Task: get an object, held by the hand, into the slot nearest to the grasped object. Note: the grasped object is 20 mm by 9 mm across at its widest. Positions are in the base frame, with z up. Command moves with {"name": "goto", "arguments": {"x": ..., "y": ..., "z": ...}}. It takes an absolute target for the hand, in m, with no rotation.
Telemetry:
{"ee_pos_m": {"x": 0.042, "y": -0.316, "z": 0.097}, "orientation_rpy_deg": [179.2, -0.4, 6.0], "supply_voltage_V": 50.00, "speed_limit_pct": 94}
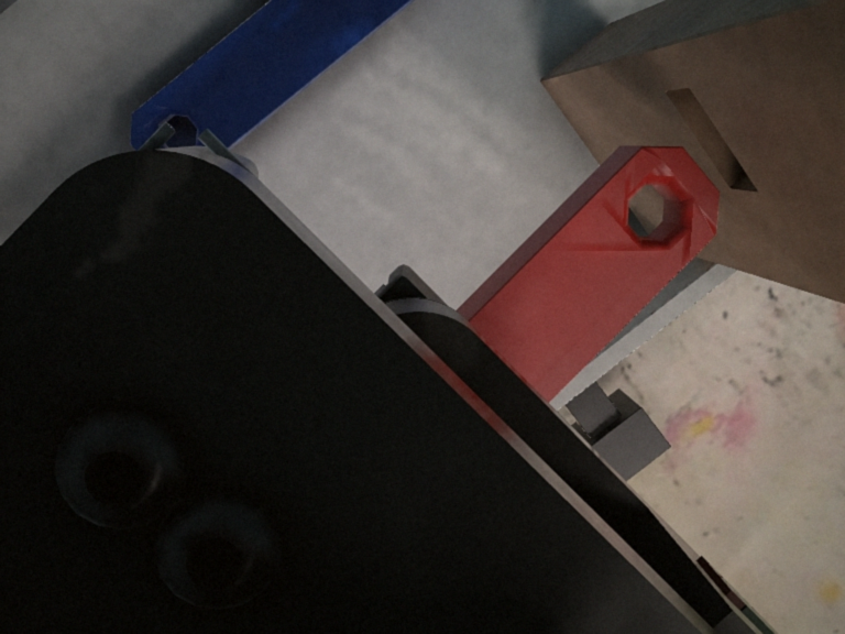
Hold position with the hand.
{"name": "goto", "arguments": {"x": 0.042, "y": -0.316, "z": 0.097}}
